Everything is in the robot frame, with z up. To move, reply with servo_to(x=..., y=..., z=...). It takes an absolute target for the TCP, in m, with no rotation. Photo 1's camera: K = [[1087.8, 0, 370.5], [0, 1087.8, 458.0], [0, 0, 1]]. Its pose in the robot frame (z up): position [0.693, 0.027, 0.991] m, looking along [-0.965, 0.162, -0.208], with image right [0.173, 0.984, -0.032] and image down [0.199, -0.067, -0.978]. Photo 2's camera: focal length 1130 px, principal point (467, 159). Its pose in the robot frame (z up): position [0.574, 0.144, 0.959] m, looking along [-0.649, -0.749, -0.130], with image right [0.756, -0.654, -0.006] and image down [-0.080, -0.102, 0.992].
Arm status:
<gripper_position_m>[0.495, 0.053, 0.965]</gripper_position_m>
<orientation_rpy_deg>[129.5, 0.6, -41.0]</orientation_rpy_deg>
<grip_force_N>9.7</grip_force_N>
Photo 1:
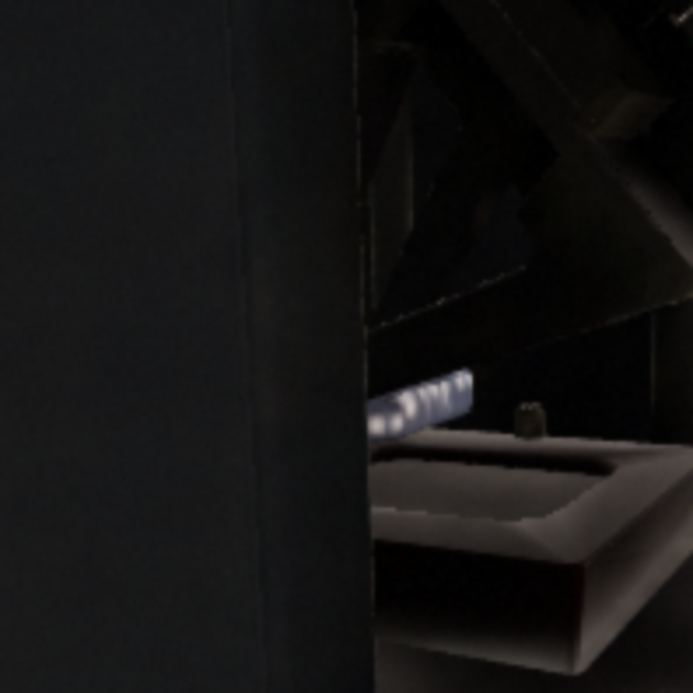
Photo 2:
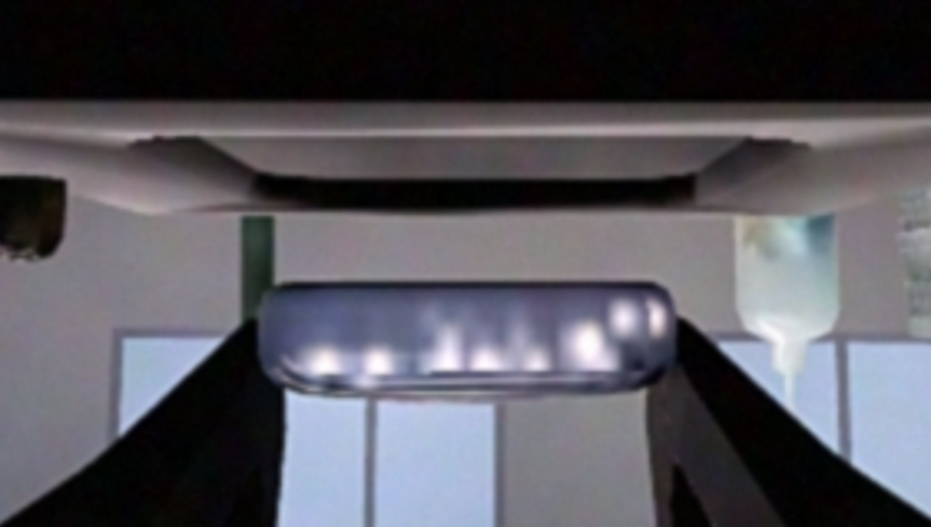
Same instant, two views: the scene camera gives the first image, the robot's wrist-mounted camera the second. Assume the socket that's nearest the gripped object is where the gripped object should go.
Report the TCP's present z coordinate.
0.965 m
